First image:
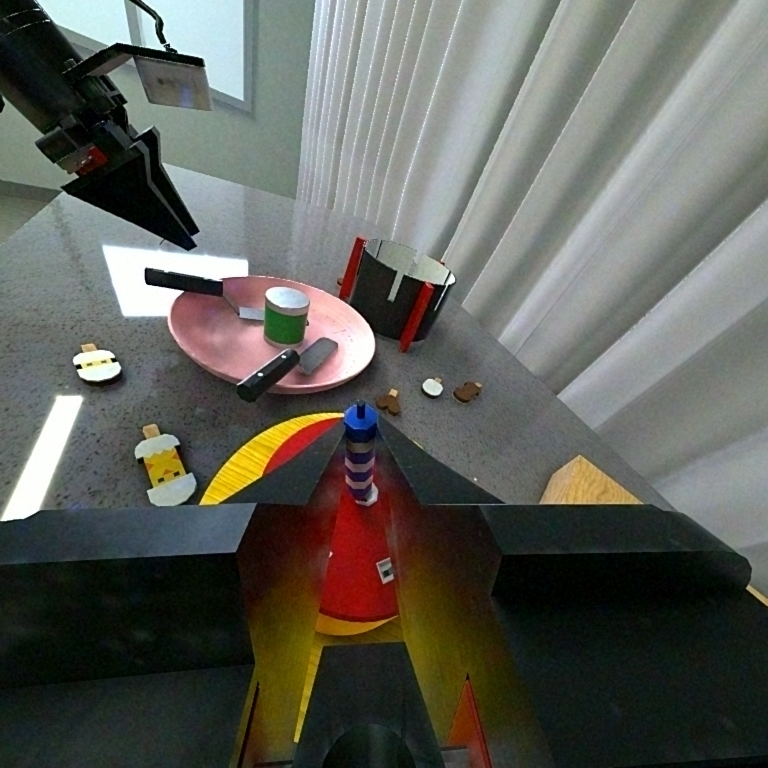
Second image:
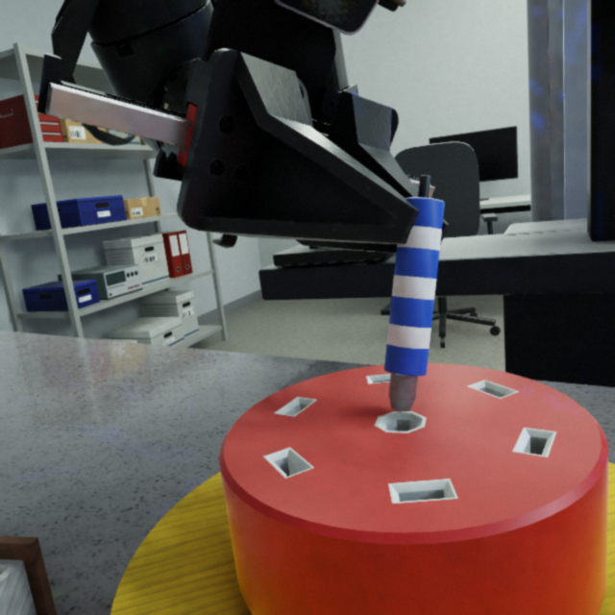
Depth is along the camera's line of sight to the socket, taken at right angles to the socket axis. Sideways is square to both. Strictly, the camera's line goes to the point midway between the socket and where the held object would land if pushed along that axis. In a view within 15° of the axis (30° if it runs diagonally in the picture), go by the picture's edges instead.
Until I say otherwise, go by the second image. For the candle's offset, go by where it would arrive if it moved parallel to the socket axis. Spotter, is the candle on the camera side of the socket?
No
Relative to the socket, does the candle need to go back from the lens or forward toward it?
Forward toward the lens, 5 mm.
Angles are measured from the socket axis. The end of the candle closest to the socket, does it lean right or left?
It leans left.
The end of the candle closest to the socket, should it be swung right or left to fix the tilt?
It should be swung right.
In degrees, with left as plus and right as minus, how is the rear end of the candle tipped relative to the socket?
-10°
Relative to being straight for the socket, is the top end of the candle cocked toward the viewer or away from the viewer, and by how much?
Away from the viewer, 10°
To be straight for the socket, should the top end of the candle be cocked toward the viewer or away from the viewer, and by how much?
Toward the viewer, 10°
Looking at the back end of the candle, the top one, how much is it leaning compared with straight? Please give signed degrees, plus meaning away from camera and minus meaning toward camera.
+10°
